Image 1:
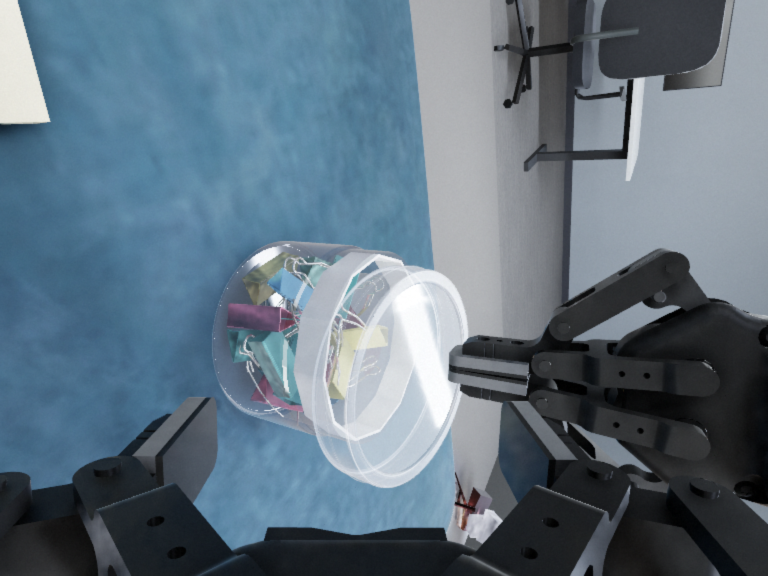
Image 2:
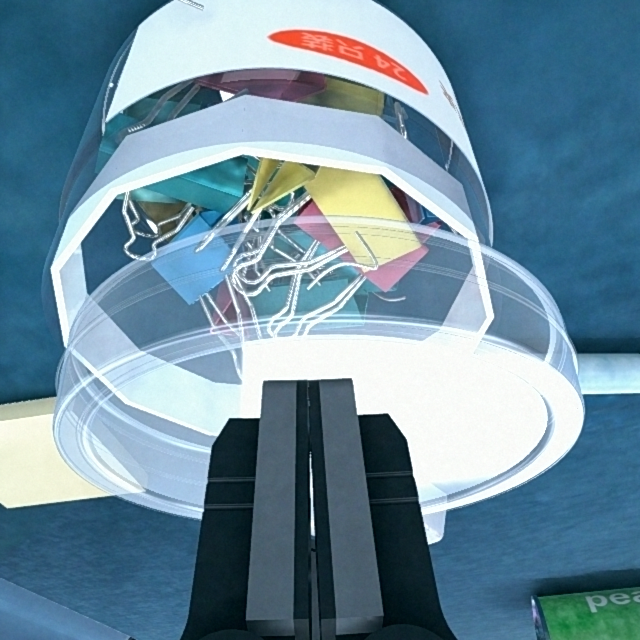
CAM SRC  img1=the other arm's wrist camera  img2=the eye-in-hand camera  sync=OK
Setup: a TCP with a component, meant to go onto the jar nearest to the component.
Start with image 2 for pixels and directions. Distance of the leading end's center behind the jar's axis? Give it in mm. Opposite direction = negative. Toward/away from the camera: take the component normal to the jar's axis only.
5.6

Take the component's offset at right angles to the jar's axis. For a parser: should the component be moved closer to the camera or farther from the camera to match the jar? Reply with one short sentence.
It should be moved closer to the camera.

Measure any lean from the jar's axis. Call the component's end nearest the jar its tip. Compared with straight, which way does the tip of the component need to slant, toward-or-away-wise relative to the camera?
Away from the camera

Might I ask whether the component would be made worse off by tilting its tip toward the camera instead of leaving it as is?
Yes

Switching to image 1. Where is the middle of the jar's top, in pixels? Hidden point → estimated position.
(379,346)

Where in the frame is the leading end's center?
(385,368)

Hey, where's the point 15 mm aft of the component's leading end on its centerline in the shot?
(411,376)

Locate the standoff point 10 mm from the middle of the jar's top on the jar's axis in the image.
(397,349)

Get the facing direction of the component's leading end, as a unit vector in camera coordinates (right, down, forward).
[-0.80, -0.12, 0.59]

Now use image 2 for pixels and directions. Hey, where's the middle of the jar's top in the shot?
(276,332)

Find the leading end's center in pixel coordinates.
(317,375)

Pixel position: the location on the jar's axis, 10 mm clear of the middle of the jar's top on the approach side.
(276,369)

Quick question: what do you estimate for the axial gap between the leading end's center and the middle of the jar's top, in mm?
7.4 mm

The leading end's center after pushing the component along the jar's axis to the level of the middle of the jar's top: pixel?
(316,348)

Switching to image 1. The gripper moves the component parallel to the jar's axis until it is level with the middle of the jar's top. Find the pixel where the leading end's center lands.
(372,366)
